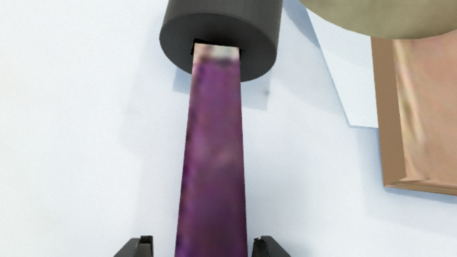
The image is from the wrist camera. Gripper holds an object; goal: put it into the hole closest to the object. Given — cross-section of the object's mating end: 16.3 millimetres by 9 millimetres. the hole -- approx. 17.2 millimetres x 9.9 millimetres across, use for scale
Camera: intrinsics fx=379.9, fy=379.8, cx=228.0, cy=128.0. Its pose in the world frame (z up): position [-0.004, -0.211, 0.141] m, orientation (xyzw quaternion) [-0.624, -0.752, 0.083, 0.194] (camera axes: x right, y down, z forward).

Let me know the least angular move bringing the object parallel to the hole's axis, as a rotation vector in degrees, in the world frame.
[0, 2, -7]

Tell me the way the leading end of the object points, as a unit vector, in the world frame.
[-0.99, -0.13, -0.04]

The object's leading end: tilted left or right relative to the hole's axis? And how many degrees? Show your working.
Leading end at (216, 52)
50 mm back along its center line: (211, 208)
If it were straight, that would be at (186, 206)
The difference has a component of 24.6 px right
At about 3.73 px/mm, that's 24.6 / 3.73 = 6.6 mm
Its tail end leans asin(6.6 / 50) = 8° that way, so its leading end points left
Answer: 8° left

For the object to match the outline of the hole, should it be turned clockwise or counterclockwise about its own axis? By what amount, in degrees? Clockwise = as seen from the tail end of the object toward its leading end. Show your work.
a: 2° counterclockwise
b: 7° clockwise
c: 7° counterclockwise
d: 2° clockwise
Across its leading end, its midline runs from (194, 51) to (237, 53)
Matched to the hole, that would run from (194, 50) to (237, 55)
So it's rolled about 7° counterclockwise
Answer: b

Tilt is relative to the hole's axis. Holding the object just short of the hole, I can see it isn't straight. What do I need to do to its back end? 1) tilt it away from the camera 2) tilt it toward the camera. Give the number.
1

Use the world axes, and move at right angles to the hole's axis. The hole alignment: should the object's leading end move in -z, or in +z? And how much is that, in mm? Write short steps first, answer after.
Move right ≈ 0.3 mm, along [0.00, 1.00, 0.05]
Move away from the camera ≈ 3.2 mm, along [0.00, 0.05, -1.00]
z: 0.3 × 0.05 + 3.2 × -1.0 = -3.2 mm
Answer: 3.2 mm -z

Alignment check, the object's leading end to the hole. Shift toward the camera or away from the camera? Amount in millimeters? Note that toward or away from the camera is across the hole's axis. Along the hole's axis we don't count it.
3.2 mm away

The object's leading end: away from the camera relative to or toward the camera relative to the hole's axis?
Toward

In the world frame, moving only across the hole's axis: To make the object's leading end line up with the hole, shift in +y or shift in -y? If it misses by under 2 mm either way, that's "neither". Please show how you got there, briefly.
Move right ≈ 0.3 mm, along [0.00, 1.00, 0.05]
Move away from the camera ≈ 3.2 mm, along [0.00, 0.05, -1.00]
y: 0.3 × 1.0 + 3.2 × 0.05 = 0.5 mm
Answer: neither

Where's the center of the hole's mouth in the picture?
(217, 52)

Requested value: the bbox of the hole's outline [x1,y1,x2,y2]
[190, 37, 246, 66]

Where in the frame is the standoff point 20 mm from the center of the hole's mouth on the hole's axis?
(207, 105)

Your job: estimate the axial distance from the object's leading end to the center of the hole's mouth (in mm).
2.3

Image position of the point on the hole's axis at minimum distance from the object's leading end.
(216, 58)

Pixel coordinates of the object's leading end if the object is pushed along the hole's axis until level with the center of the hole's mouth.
(217, 46)
